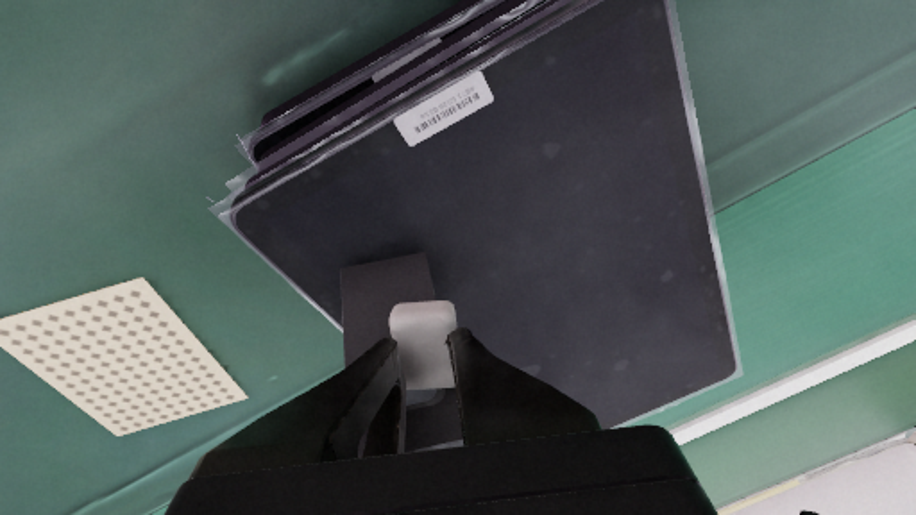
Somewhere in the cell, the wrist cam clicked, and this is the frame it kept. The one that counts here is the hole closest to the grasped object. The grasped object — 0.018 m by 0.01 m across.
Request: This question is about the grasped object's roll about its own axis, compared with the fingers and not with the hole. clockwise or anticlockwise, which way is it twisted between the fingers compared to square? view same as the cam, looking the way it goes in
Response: clockwise

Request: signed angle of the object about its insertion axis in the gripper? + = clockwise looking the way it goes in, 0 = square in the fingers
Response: +6°

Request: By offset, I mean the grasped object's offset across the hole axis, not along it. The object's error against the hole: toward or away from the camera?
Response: Toward

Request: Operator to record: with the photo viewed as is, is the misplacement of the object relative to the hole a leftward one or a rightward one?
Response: Rightward

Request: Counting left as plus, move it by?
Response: 10.0 mm

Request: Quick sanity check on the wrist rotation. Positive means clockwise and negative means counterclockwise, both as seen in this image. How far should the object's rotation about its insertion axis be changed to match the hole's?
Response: -12°

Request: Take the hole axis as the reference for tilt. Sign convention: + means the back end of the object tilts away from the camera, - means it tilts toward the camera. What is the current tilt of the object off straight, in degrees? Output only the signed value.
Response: +18

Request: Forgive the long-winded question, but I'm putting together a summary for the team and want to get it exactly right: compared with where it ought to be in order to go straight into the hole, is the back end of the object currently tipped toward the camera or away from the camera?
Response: Away

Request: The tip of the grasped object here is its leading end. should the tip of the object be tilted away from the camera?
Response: yes
